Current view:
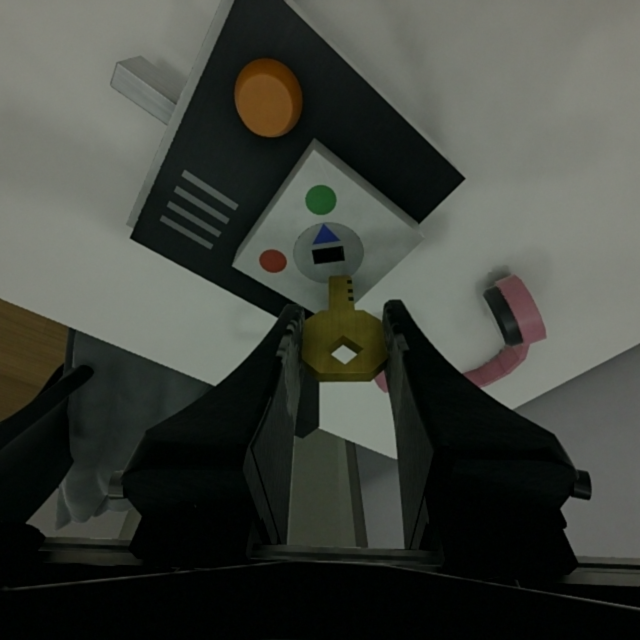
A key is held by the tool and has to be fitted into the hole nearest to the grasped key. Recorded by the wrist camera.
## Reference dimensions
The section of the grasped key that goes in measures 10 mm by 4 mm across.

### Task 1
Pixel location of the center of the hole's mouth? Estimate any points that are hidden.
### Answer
x=328, y=255
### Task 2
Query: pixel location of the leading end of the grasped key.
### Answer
x=339, y=277
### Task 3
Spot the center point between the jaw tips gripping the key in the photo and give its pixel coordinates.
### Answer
x=343, y=329
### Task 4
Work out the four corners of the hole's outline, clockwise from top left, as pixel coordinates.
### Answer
x=313, y=250, x=341, y=247, x=343, y=259, x=315, y=263
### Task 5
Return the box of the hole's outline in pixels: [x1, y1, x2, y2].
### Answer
[313, 247, 343, 263]
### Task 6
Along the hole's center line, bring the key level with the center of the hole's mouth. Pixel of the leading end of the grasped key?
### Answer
x=339, y=269
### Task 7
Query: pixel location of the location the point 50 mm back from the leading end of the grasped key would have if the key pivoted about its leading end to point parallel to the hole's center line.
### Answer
x=345, y=367
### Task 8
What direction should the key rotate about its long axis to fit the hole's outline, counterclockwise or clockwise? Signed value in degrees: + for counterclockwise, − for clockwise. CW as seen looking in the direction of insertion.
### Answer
7
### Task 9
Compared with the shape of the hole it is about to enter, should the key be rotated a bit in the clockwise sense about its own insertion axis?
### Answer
No
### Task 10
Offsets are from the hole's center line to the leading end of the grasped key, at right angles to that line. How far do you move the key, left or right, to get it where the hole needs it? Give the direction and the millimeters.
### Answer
4.2 mm left
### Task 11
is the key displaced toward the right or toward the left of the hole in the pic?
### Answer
toward the right
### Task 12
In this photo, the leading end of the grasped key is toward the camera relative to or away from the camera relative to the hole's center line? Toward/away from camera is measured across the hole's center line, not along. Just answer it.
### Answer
Away
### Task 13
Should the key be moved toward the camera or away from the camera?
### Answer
toward the camera
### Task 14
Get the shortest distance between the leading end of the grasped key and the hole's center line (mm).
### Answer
8.8 mm
